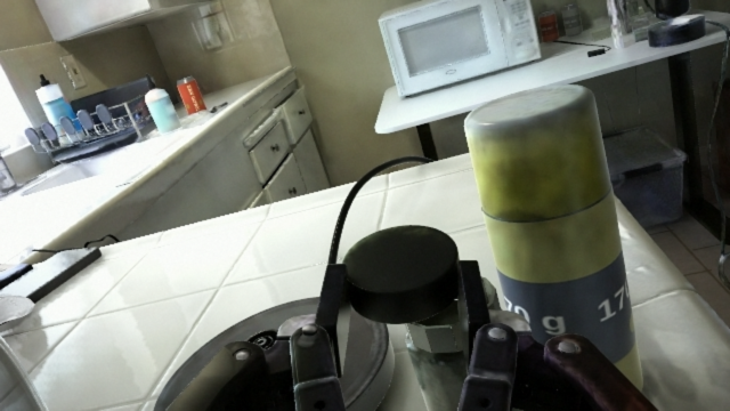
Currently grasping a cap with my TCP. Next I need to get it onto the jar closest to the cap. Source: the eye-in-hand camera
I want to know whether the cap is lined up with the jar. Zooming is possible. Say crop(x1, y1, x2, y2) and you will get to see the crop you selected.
crop(250, 91, 570, 411)
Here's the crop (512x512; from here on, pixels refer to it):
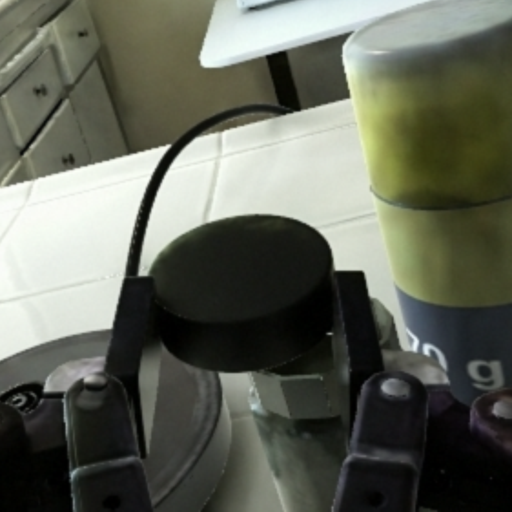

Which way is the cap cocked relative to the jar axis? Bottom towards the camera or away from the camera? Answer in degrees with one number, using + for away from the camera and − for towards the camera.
+8.6

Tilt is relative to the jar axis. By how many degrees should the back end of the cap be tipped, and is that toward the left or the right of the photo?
4.2°, toward the left.

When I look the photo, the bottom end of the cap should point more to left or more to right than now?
right

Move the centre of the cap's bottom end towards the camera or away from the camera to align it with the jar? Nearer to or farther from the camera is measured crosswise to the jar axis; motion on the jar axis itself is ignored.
away

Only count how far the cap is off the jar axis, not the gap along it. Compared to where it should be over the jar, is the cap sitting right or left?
left

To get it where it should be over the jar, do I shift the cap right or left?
right

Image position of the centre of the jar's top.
(316, 333)

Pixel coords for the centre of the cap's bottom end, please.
(247, 312)

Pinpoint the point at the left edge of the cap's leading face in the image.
(157, 333)

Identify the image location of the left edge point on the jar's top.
(241, 354)

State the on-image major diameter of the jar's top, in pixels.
154 px

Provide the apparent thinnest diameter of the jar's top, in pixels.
80 px

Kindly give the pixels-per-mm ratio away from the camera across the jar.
2.1

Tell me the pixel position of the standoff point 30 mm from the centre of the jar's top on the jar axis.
(285, 226)

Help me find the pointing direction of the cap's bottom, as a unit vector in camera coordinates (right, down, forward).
[0.21, 0.85, 0.47]

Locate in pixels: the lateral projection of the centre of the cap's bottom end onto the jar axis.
(303, 288)

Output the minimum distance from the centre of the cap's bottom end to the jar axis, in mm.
15 mm
